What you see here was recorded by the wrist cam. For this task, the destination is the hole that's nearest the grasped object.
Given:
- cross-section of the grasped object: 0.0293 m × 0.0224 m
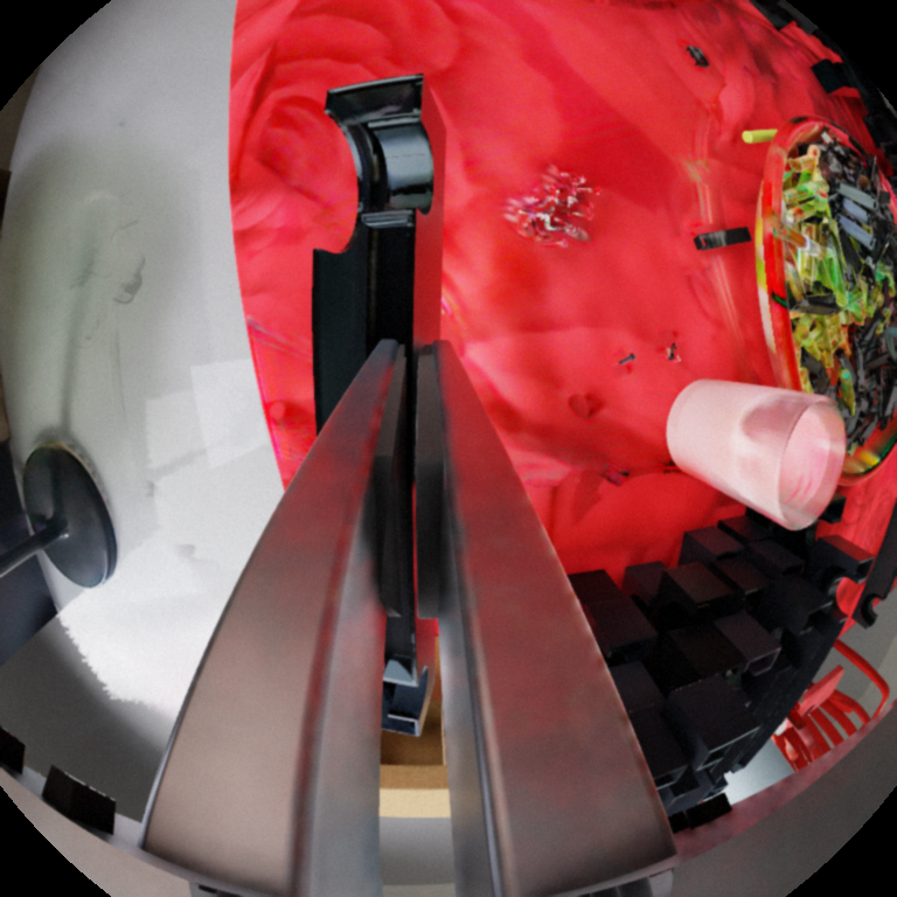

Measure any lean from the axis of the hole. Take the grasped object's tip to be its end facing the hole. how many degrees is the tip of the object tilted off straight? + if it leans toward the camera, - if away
-4°
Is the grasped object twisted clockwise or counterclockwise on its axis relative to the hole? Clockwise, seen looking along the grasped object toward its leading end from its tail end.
clockwise
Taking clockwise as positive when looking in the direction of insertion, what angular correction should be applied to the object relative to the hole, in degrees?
-12°
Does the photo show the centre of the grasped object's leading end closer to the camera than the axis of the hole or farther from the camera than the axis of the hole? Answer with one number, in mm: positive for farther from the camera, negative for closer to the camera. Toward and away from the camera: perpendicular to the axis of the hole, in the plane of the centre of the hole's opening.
6.7
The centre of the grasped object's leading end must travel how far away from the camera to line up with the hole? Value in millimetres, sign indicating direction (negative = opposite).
-6.7
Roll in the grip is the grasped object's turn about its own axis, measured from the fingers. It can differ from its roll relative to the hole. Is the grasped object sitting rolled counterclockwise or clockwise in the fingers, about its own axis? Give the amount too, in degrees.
13° clockwise
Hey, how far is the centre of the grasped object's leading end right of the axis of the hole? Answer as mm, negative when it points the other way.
-2.4
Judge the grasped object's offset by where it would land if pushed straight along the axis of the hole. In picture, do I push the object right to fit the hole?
Yes
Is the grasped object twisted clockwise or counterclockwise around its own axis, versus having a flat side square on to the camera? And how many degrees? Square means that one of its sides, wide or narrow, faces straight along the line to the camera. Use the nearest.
19° clockwise
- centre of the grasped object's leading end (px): [400, 702]
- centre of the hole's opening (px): [409, 731]
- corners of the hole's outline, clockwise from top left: [378, 699], [441, 700], [445, 765], [371, 764]
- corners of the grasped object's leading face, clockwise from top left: [384, 672], [434, 681], [420, 737], [363, 725]
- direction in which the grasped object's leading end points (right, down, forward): [-0.03, 0.95, 0.31]
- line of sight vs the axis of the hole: 34°
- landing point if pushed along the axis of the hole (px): [402, 719]
